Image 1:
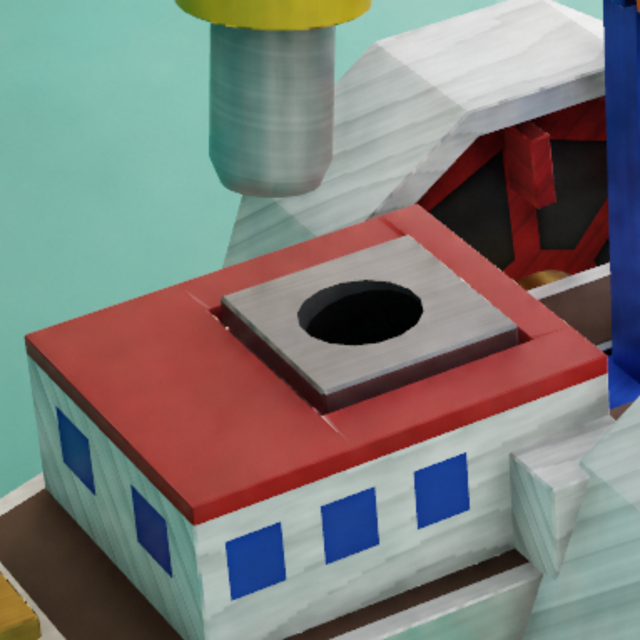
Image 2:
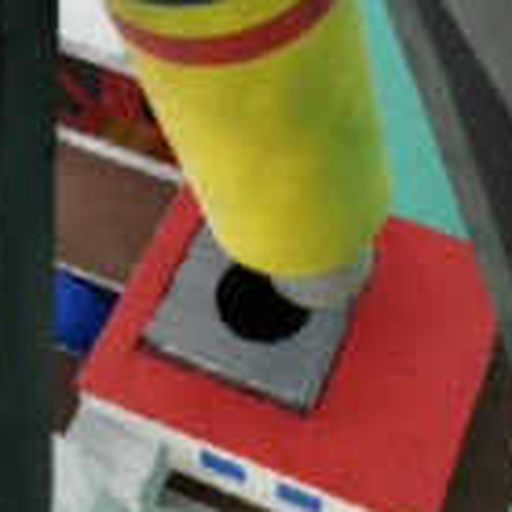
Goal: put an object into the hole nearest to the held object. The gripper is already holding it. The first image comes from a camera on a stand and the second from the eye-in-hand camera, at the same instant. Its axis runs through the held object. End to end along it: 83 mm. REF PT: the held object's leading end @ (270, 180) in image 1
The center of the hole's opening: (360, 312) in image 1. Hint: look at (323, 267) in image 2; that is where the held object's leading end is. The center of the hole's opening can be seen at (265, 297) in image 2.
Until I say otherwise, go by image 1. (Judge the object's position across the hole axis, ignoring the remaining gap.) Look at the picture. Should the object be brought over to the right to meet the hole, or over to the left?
right
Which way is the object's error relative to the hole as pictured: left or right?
Left
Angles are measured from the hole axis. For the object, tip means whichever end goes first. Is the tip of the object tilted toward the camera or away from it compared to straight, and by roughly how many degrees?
Toward the camera, 9°
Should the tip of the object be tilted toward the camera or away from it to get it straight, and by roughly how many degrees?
Away from the camera, 9°
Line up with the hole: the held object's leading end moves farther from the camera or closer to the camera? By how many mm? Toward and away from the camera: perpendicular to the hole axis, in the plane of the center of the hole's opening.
2.4 mm farther
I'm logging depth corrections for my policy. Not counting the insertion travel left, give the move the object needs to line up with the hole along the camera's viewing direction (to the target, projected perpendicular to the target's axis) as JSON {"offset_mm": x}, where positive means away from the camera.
{"offset_mm": 2.4}
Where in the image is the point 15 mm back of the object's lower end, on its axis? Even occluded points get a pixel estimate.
(272, 53)
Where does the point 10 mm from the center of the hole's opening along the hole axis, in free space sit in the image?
(354, 238)
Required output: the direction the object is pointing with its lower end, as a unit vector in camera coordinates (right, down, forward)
[-0.05, 0.92, 0.38]
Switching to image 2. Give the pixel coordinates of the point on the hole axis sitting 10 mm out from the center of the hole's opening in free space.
(265, 266)
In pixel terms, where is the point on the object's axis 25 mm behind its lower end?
(293, 173)
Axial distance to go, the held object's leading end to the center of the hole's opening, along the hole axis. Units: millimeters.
19.8 mm
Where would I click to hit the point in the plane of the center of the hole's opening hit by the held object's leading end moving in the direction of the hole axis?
(317, 329)
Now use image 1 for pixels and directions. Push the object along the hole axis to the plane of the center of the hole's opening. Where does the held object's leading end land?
(284, 329)
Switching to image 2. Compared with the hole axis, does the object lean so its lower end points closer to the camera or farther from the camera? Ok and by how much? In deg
2° farther
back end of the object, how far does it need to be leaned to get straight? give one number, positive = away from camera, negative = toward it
+2°
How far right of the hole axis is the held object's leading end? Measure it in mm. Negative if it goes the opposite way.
8.0
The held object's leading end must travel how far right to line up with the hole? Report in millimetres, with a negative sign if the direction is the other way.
-8.0
